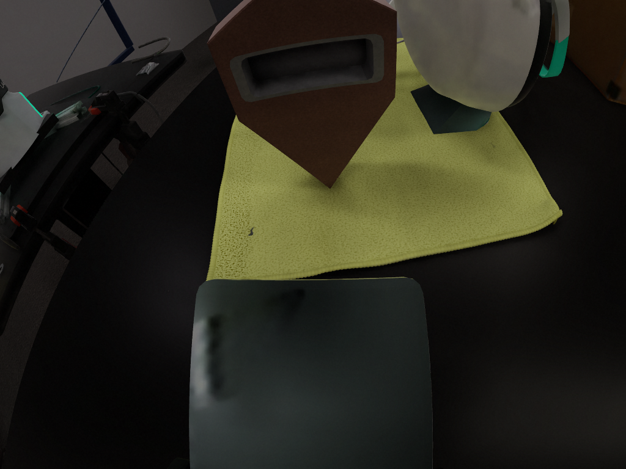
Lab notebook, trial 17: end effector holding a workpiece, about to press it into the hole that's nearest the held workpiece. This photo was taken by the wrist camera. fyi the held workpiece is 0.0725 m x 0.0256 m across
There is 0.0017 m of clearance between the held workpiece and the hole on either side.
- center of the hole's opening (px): [309, 67]
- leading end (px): [309, 286]
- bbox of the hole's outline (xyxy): [238, 37, 373, 98]
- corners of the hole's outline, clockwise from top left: [238, 59], [372, 37], [373, 79], [252, 98]
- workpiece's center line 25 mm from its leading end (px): [310, 361]
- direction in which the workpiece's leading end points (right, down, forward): [-0.01, -0.90, 0.44]
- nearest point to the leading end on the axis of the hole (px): [335, 273]
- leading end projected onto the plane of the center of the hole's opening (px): [295, 83]
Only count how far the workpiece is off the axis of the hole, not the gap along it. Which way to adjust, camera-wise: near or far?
Near.
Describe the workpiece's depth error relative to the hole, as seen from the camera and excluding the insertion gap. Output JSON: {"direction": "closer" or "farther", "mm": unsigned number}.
{"direction": "farther", "mm": 10}
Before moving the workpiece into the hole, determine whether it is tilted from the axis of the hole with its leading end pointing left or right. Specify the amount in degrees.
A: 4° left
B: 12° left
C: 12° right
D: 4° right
D
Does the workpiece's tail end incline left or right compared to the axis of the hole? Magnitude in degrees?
4° left
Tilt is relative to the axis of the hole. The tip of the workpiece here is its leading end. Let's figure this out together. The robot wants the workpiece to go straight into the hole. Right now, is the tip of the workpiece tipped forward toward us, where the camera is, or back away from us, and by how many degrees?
Forward toward us, 4 degrees.
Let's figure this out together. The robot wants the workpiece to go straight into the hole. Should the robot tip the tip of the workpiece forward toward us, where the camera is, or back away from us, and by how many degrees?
Back away from us, 4 degrees.
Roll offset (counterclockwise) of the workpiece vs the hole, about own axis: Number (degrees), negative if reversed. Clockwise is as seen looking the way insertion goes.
-8
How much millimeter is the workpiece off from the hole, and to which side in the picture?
9 mm to the left
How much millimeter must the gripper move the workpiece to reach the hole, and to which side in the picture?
9 mm to the right
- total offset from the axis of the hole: 0.013 m
